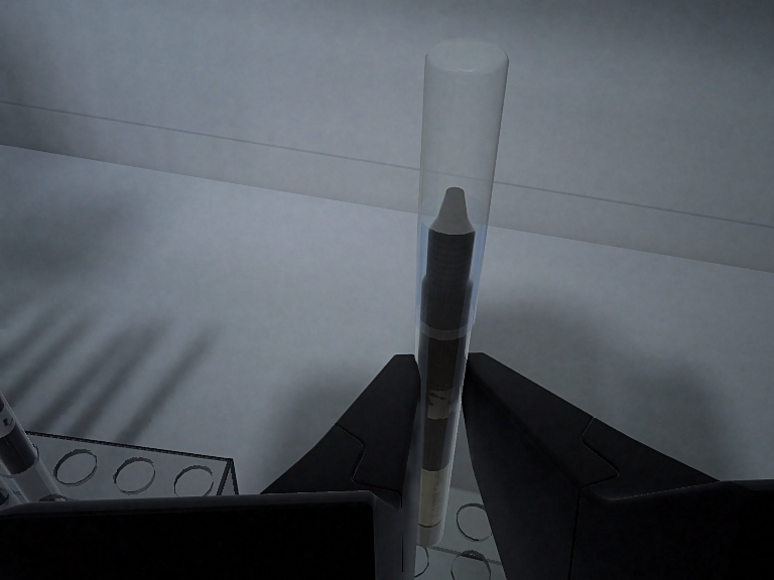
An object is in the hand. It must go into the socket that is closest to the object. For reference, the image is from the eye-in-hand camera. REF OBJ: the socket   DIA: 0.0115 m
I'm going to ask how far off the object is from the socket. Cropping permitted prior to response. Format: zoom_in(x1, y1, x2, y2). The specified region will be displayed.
zoom_in(350, 410, 520, 580)
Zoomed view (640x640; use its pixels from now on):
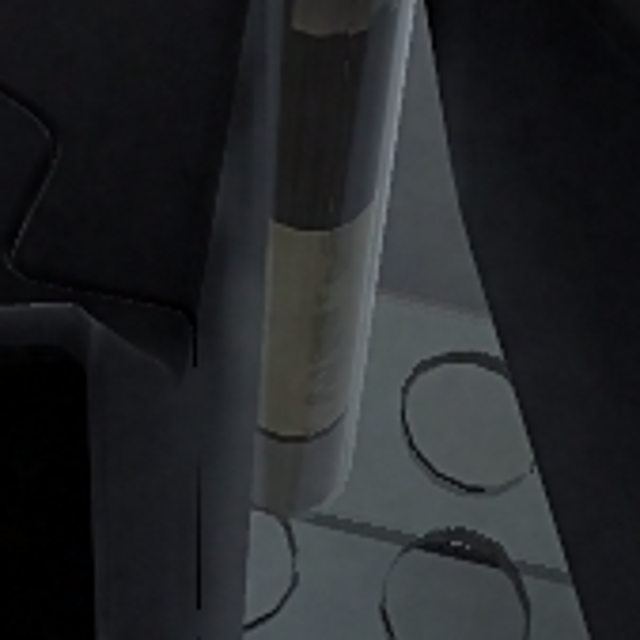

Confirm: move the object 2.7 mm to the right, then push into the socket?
Not yet. That move goes the wrong way. Swing the object's back end 5° to the right and 2° away from the viewer, pivoting on its lower end. Move the object 2.7 mm to the left. Then push it straight in.
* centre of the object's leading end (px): (286,456)
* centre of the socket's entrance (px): (223,549)
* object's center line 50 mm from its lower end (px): (317,85)
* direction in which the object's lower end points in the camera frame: [0.01, 0.72, 0.70]
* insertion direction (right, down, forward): [-0.08, 0.73, 0.68]
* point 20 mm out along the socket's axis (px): (253,437)
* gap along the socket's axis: 18.3 mm
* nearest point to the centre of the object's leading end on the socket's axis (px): (250,448)
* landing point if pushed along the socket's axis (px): (256,557)
